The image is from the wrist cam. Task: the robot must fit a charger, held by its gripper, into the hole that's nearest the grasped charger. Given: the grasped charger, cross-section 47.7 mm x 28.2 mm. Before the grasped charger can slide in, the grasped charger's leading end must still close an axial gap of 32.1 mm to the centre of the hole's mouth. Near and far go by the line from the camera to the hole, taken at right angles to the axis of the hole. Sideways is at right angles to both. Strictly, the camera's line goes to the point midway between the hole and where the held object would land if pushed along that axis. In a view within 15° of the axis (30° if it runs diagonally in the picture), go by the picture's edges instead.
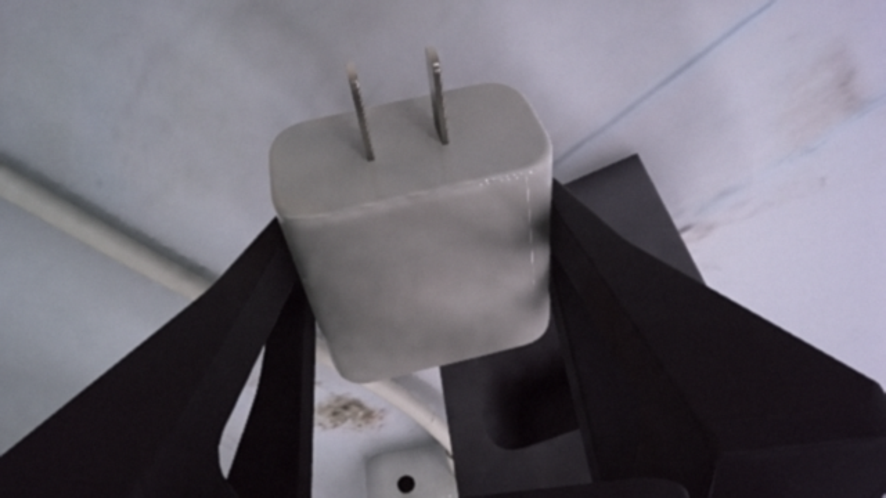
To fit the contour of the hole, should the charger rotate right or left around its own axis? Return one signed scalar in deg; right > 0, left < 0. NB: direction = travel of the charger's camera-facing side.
-5.7
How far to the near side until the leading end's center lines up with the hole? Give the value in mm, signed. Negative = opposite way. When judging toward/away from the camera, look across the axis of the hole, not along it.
10.5
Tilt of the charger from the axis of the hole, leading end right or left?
Left
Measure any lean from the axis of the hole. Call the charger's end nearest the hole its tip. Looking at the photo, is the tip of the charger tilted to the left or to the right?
To the left.
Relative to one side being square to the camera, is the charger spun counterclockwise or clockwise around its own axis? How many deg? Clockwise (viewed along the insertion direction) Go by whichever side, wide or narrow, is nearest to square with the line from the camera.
Counterclockwise, 4.6 degrees
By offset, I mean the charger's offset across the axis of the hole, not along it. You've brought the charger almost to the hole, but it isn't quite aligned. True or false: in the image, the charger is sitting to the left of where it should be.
True
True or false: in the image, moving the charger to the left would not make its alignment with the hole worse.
False
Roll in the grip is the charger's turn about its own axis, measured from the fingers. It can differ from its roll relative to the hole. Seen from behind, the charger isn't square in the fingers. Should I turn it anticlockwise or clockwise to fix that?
clockwise
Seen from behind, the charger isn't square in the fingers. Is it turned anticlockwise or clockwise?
anticlockwise
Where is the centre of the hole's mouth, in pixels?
[574, 367]
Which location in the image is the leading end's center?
[436, 318]
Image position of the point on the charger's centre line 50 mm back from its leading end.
[404, 135]
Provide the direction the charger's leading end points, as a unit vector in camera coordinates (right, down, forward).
[0.10, 0.70, 0.71]
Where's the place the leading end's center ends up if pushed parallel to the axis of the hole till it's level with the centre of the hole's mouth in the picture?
[490, 384]
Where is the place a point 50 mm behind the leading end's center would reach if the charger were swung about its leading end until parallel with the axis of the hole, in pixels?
[309, 167]
